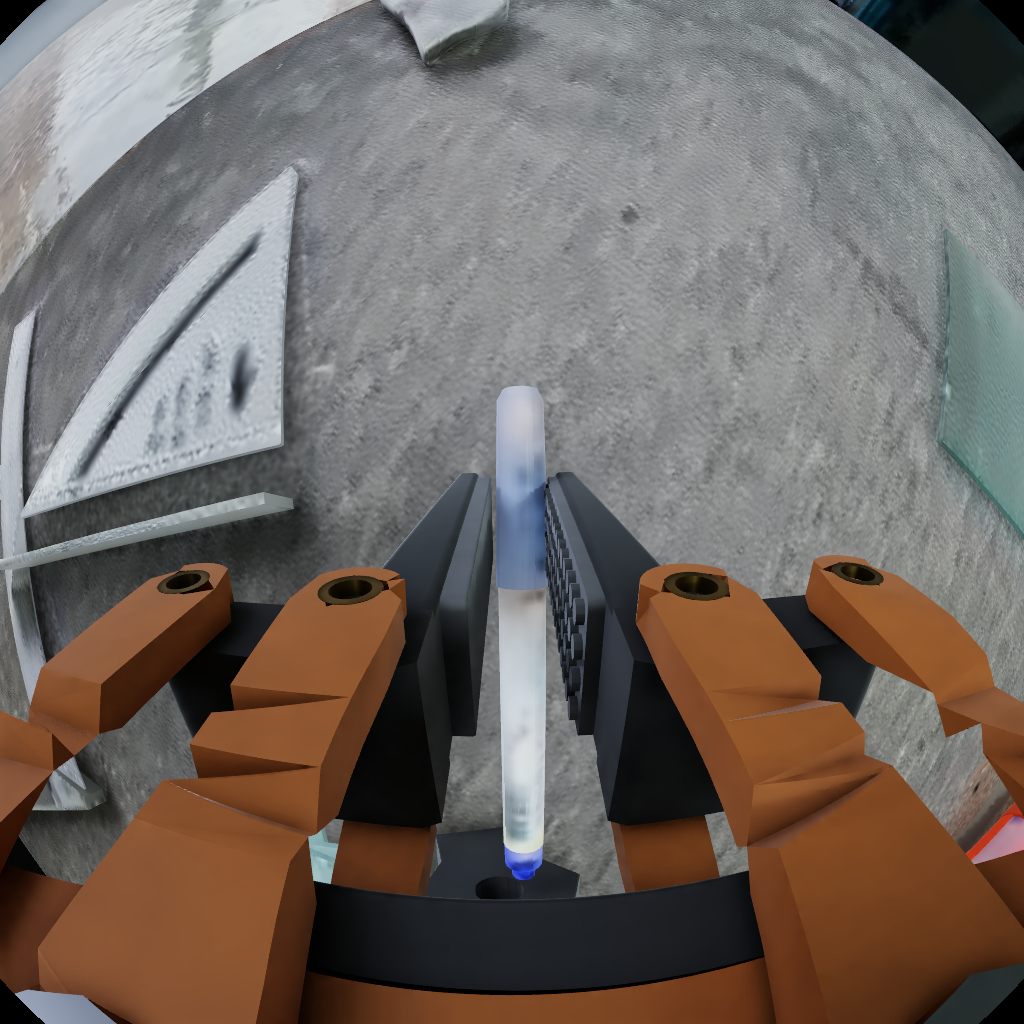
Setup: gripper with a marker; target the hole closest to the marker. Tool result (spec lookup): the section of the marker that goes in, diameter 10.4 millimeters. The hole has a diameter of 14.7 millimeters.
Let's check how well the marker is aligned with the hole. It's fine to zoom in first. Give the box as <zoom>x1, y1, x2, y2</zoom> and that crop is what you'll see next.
<zoom>400, 750, 590, 940</zoom>
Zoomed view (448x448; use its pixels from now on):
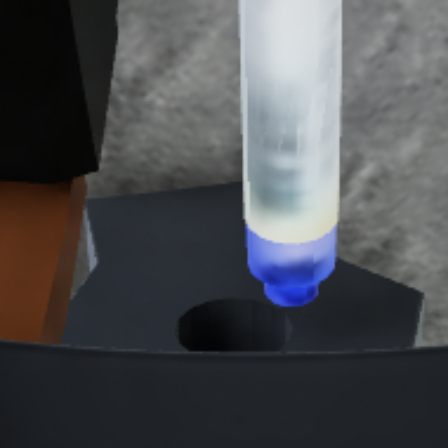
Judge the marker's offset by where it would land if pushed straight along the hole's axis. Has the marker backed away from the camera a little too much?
No
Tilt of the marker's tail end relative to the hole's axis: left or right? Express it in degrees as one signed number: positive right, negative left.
0
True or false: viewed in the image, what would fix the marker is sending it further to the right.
False
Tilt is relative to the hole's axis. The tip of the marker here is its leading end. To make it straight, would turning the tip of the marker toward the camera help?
Yes
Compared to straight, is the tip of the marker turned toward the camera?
No
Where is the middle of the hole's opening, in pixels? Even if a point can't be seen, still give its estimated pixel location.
(233, 329)
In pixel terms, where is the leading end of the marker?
(291, 289)
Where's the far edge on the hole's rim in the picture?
(234, 297)
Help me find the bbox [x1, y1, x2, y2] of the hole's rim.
[176, 298, 291, 362]
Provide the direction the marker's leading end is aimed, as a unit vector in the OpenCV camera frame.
[0.01, 1.00, 0.02]
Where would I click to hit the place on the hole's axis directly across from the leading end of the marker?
(232, 277)
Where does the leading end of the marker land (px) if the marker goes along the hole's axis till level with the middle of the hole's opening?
(292, 341)
